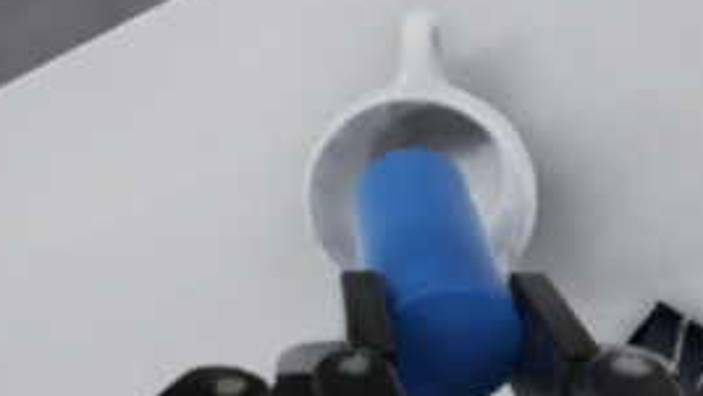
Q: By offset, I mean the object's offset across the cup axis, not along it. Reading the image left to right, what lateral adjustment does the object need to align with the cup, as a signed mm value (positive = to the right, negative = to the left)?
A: -2 mm
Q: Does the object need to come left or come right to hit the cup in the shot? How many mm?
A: Left, 2 mm
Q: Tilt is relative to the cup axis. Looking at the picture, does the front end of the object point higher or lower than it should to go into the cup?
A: higher
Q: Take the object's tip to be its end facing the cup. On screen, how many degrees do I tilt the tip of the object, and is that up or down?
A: 12°, down
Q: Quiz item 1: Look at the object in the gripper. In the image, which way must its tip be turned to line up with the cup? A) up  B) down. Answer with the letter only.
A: B
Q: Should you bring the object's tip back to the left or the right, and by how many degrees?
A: The right, 17°
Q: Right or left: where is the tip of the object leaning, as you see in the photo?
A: left
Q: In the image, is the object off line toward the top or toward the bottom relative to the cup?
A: Toward the top
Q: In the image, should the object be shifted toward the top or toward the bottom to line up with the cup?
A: Toward the bottom
